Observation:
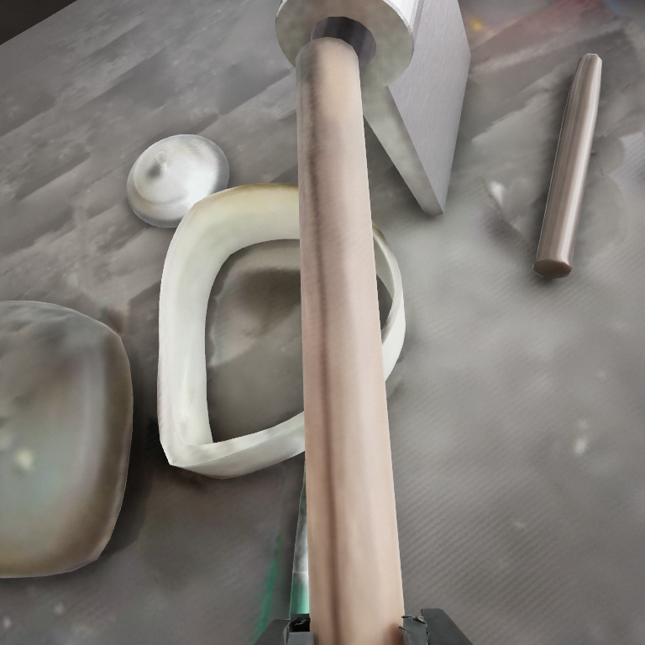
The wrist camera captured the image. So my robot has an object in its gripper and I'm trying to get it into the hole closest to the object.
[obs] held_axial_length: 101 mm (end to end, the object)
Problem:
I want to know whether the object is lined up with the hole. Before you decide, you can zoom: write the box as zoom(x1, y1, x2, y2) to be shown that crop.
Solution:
zoom(70, 0, 450, 380)
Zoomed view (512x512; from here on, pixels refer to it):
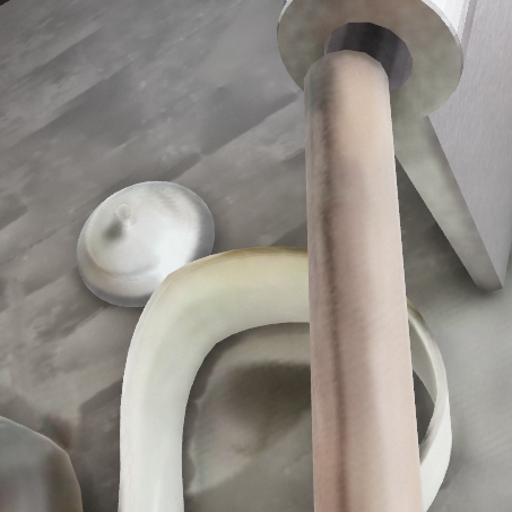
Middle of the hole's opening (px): x=368, y=59
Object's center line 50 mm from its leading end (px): x=364, y=436
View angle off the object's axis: 42.5°
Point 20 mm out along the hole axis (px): x=335, y=186
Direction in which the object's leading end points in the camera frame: [-0.04, -0.91, 0.40]
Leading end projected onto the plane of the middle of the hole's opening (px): x=352, y=58

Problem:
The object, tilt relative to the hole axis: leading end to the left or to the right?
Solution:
Left

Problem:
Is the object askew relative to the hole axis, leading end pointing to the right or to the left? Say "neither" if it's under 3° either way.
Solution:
Left

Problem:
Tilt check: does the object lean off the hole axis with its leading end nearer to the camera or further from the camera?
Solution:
Further

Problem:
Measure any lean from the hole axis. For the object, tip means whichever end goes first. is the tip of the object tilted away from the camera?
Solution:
yes

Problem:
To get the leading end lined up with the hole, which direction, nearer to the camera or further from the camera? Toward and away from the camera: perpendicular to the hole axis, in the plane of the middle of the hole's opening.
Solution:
Nearer

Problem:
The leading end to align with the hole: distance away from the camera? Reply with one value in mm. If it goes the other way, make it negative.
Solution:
-0.7
